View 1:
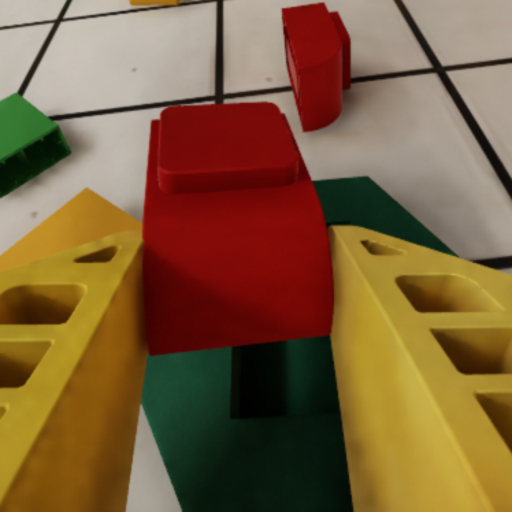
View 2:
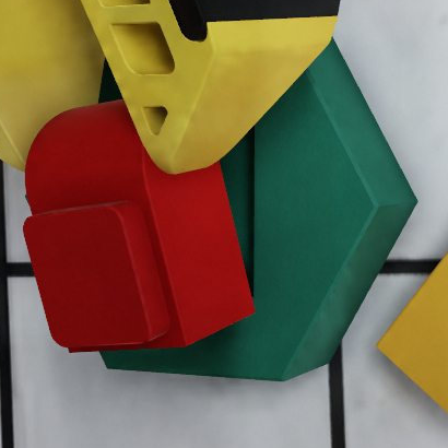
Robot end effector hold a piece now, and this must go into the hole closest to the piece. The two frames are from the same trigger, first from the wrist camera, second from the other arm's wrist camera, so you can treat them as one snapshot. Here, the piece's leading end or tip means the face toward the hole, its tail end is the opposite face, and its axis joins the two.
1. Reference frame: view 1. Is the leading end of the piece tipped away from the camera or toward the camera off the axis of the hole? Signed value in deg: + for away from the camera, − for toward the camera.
-10

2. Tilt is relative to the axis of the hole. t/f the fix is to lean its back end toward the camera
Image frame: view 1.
true

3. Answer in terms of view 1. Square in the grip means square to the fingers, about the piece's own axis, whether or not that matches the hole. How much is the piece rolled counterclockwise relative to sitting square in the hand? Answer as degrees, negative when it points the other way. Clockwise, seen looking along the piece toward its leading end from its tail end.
6

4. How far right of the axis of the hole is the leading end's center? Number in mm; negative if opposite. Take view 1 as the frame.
-13

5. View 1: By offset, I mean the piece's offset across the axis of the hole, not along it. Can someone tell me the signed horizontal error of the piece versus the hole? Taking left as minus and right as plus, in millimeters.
-13 mm

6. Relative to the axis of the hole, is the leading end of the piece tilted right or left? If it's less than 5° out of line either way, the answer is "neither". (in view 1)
Left

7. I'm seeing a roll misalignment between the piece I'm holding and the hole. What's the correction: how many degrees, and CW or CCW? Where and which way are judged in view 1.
8° CW

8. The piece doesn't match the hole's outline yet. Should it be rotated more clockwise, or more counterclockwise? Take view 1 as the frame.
It should be rotated more clockwise.
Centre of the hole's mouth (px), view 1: [299, 305]
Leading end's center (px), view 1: [229, 248]
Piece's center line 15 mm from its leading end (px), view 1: [228, 191]
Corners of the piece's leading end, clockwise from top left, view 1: [157, 186], [281, 178], [331, 335], [148, 356]
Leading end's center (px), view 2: [171, 207]
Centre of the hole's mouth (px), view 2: [192, 201]
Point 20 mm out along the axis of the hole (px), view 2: [133, 205]
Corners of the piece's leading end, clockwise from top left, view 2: [87, 105], [201, 84], [256, 312], [143, 320]
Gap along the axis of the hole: 25 mm
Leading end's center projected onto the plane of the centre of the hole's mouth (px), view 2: [243, 201]
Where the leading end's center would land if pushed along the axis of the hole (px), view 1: [244, 310]
